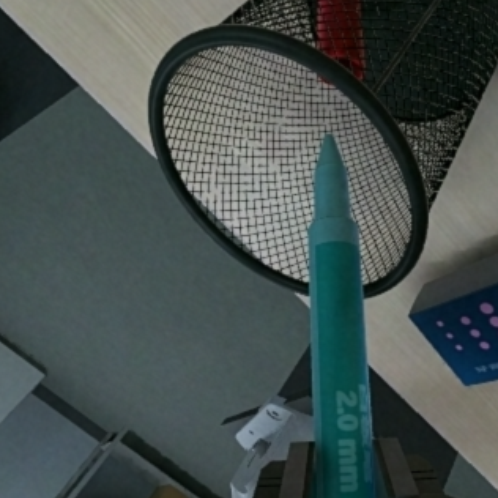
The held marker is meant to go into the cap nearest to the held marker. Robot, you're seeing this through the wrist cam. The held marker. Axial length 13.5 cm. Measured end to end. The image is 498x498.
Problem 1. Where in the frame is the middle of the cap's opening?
(341, 73)
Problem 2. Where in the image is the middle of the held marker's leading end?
(328, 136)
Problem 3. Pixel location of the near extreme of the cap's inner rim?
(341, 59)
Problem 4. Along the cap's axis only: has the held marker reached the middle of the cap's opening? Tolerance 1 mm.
no
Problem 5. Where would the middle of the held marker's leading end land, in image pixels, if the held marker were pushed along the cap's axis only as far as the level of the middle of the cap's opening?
(327, 74)
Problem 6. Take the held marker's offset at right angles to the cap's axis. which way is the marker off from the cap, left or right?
left
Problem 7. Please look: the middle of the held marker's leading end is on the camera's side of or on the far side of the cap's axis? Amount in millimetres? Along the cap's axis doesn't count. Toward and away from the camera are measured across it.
0.3 mm to the far side
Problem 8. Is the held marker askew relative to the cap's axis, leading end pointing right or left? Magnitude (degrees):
1° left
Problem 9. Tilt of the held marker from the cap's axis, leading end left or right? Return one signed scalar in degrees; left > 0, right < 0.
1
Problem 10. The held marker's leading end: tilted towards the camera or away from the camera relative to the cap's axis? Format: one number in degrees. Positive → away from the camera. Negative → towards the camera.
7
